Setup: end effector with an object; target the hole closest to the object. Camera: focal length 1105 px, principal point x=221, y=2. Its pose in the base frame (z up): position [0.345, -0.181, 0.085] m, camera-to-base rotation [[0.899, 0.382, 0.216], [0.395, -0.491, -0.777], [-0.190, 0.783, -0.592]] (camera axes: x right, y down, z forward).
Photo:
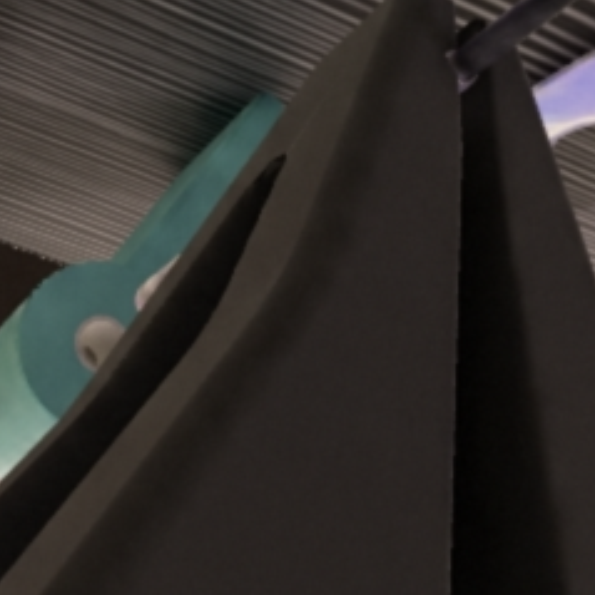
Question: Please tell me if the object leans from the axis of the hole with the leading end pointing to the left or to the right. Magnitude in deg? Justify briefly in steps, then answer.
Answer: Leading end at x=153, y=302
50 mm back along its center line: x=421, y=95
If it were straight, that would be at x=420, y=87
The difference has a component of 0.9 px to the right
At about 13.51 px/mm, that's 0.9 / 13.51 = 0.1 mm
Its tail end leans asin(0.1 / 50) = 0° that way
=> 0°
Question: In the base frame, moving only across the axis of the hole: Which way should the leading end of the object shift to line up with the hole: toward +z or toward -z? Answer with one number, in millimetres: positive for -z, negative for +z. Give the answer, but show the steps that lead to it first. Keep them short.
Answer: Move to the right ≈ 1.7 mm, along [0.98, 0.00, -0.21]
Move toward the bottom of the picture ≈ -1.6 mm, along [0.21, 0.00, 0.98]
z: 1.7 × -0.21 + -1.6 × 0.98 = -1.9 mm
=> 1.9
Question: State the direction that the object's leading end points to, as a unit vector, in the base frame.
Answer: [0.00, -1.00, -0.01]
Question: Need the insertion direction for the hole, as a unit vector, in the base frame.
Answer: [0.00, -1.00, 0.00]
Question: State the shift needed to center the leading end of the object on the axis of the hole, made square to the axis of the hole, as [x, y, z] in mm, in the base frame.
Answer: [1.4, 0.0, -1.9]
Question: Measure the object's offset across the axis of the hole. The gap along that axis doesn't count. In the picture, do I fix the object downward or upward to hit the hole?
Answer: Fix it upward in the picture.
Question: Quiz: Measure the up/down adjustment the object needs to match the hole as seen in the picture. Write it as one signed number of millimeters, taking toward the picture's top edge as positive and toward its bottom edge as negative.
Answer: +1.6 mm
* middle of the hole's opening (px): x=102, y=343
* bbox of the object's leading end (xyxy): [133, 281, 173, 323]
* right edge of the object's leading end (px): x=173, y=305
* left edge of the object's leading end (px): x=133, y=300
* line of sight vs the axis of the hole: 23°
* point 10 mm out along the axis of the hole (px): x=130, y=321
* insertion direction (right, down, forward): [-0.39, 0.49, 0.78]
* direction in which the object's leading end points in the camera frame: [-0.40, 0.48, 0.78]
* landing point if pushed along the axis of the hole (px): x=87, y=355
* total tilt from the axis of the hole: 1°
